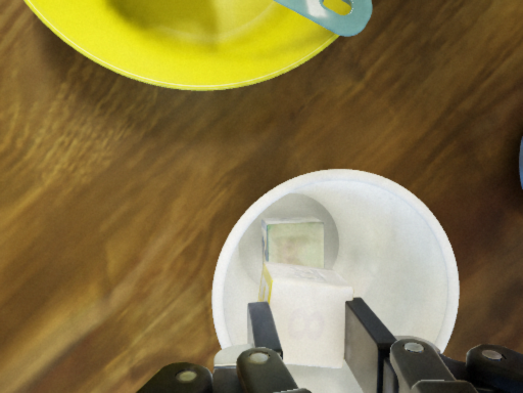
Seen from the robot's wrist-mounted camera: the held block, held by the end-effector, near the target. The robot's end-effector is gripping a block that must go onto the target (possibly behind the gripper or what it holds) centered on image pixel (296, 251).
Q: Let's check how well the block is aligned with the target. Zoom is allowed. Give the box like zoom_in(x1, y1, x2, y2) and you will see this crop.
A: zoom_in(190, 190, 380, 380)
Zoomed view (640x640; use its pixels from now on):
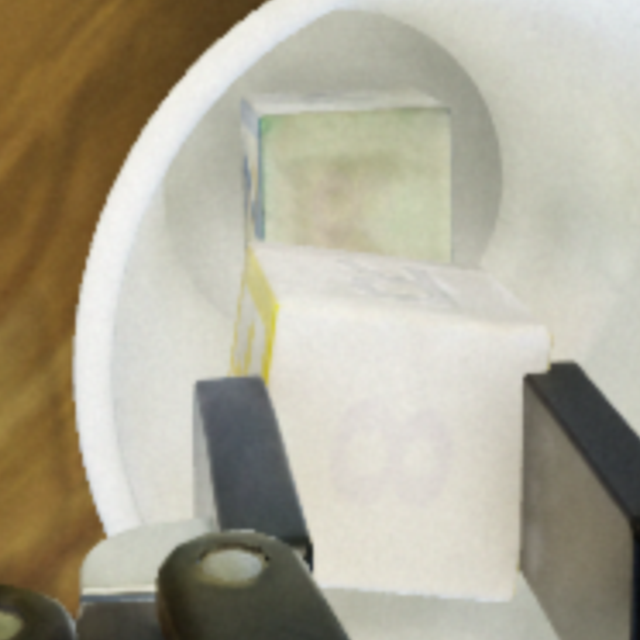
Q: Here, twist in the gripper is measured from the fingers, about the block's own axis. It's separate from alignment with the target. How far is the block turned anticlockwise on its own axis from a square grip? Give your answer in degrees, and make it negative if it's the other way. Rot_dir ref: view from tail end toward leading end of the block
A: -9
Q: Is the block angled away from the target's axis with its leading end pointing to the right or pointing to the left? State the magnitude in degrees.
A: 0°
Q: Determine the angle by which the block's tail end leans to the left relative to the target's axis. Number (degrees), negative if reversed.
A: 0
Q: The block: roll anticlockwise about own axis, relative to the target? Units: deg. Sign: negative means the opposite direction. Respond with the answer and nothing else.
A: -9
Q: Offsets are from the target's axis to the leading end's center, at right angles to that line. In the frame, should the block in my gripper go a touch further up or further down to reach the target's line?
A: up
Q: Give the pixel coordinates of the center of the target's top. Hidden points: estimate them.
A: (358, 207)
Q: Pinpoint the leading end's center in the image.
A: (349, 371)
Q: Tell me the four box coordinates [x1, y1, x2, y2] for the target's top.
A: [258, 105, 456, 309]
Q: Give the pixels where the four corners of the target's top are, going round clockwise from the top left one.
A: (258, 113), (452, 105), (456, 298), (263, 309)
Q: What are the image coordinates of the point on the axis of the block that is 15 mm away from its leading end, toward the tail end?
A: (372, 412)
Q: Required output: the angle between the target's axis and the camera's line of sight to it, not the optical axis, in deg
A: 15
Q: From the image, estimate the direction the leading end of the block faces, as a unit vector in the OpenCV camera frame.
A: [-0.10, -0.09, 0.99]
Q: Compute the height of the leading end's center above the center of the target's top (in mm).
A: 52.5
